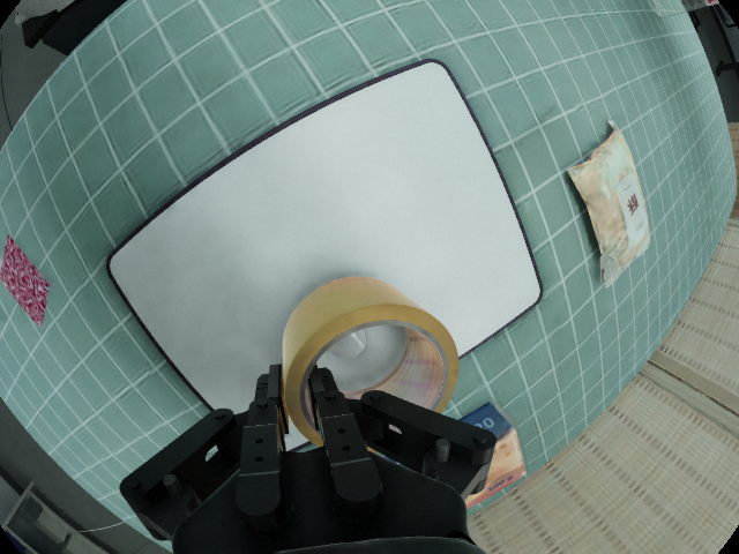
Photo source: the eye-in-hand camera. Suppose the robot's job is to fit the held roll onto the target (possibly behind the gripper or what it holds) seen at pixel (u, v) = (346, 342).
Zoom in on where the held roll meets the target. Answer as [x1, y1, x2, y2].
[260, 250, 450, 440]
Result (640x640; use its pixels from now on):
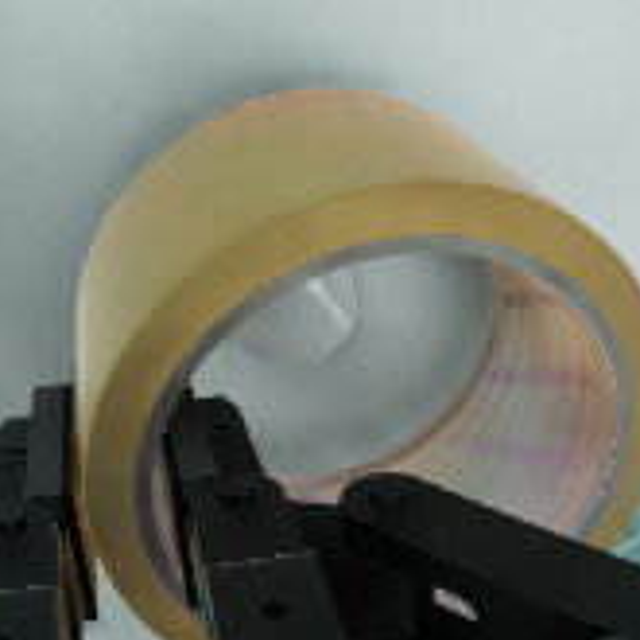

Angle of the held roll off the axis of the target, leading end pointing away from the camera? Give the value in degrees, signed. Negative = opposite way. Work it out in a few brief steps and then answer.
Leading end at (316, 319)
50 mm back along its center line: (387, 456)
If it were straight, that would be at (359, 458)
The difference has a component of 6.2 px away from the camera
At about 5.13 px/mm, that's 6.2 / 5.13 = 1.2 mm
Its back end leans asin(1.2 / 50) = 1° that way, so its leading end points toward the camera
Final answer: -1

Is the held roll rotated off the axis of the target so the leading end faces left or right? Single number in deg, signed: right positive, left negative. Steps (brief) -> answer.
Leading end at (316, 319)
50 mm back along its center line: (387, 456)
If it were straight, that would be at (359, 458)
The difference has a component of 28.6 px right
At about 6.39 px/mm, that's 28.6 / 6.39 = 4.5 mm
Its back end leans asin(4.5 / 50) = 5° that way, so its leading end points left
Final answer: -5
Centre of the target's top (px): (292, 309)
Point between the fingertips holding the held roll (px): (119, 449)
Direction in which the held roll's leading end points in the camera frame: [-0.27, -0.23, 0.93]
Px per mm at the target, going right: 4.8
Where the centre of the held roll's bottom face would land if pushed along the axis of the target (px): (311, 302)
